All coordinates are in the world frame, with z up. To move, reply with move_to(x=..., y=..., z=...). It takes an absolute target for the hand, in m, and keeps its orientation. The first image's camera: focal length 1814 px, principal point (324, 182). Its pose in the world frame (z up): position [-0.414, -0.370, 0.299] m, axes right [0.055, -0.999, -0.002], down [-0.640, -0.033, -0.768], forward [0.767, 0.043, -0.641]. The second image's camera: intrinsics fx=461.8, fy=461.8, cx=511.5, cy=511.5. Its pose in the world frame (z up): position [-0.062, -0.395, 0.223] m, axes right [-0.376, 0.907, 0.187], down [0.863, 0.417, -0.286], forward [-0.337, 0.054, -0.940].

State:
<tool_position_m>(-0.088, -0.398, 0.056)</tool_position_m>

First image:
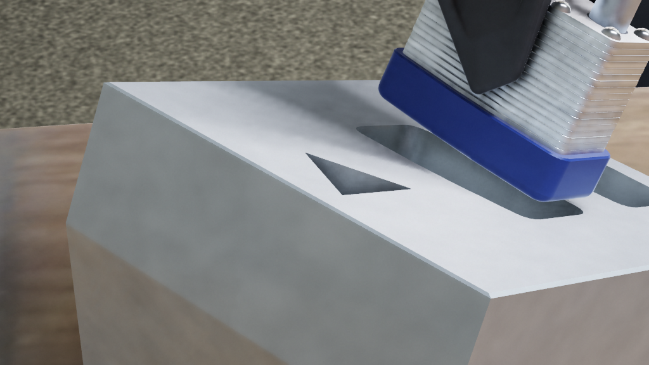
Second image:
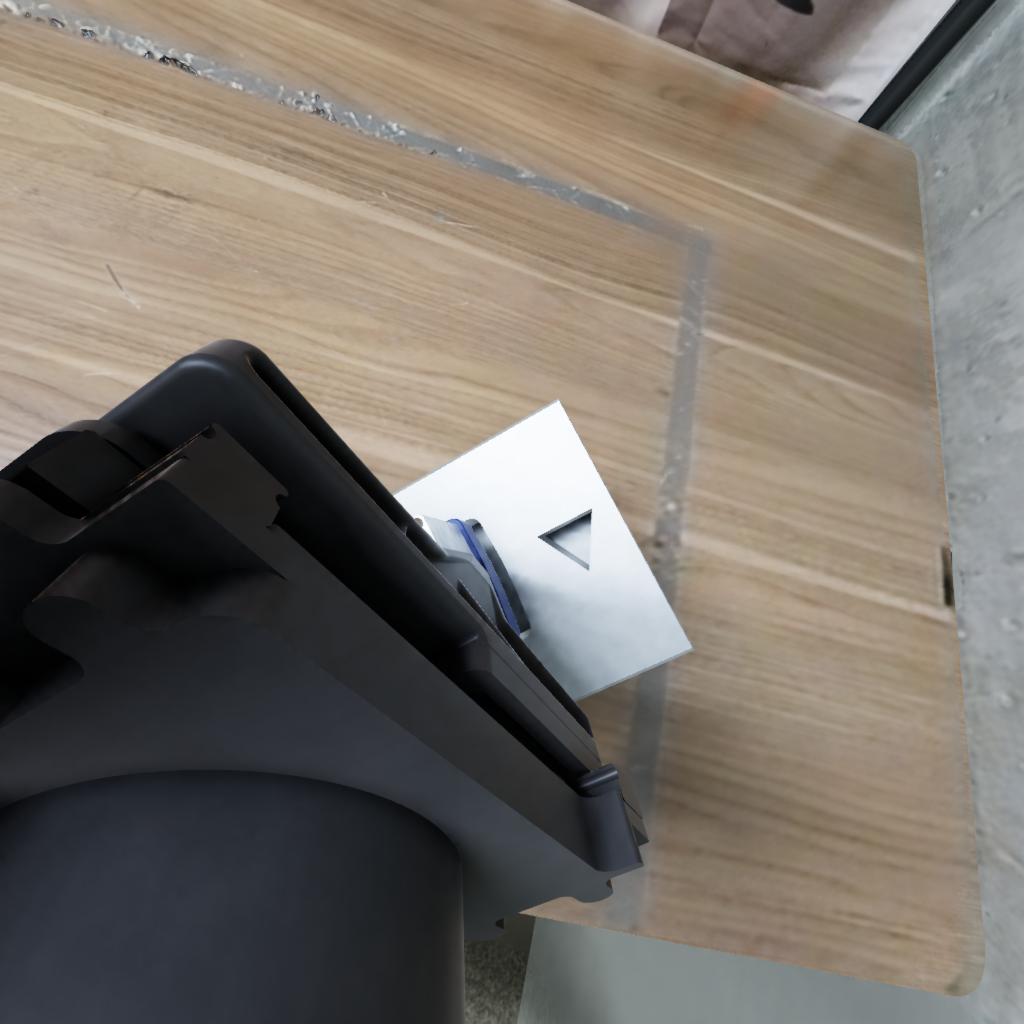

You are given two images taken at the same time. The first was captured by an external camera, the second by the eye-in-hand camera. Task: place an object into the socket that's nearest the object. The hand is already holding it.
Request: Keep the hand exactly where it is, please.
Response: move_to(x=-0.088, y=-0.398, z=0.056)
